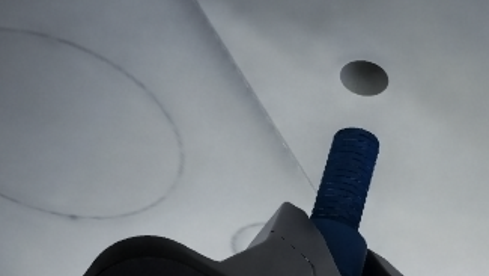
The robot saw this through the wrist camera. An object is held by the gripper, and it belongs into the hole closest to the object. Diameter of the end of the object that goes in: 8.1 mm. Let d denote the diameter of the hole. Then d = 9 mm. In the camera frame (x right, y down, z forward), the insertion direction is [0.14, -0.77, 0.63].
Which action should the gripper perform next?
Tilt the object's tail end 3 degrees right and 6 degrees closer to the camera, pivoting on its leading end. Shift the object 1.0 mm left and 4.6 mm farther from the camera. Then slide it straight in.
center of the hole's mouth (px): (363, 79)
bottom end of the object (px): (356, 141)
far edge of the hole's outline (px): (360, 95)
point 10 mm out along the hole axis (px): (355, 118)
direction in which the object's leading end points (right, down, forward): [0.20, -0.81, 0.55]
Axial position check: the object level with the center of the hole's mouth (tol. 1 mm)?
no
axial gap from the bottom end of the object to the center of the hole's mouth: 19.5 mm
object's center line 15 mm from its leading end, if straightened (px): (343, 209)
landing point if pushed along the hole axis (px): (372, 62)
